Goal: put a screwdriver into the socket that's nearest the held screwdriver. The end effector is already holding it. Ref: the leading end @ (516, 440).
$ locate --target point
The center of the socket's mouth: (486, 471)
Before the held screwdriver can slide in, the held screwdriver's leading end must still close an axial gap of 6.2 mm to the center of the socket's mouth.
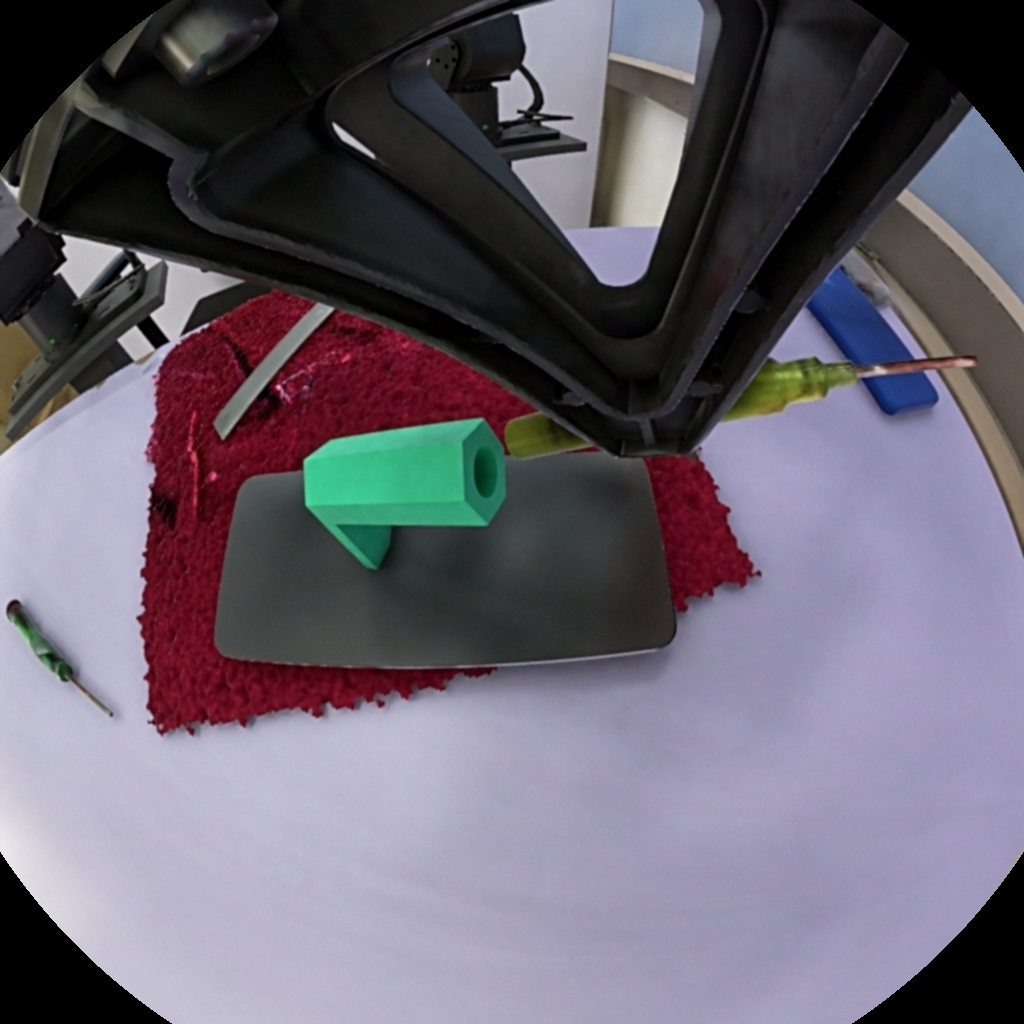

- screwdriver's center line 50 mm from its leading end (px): (793, 382)
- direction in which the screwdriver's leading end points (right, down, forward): [-0.80, 0.11, 0.58]
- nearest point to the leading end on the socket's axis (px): (515, 470)
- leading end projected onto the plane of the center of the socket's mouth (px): (486, 442)

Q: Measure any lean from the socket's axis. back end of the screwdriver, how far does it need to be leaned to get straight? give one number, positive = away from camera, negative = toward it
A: +12°

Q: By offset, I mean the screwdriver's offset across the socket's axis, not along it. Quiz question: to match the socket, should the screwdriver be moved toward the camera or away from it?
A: Toward it

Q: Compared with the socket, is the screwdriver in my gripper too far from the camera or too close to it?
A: It's too far from the camera.
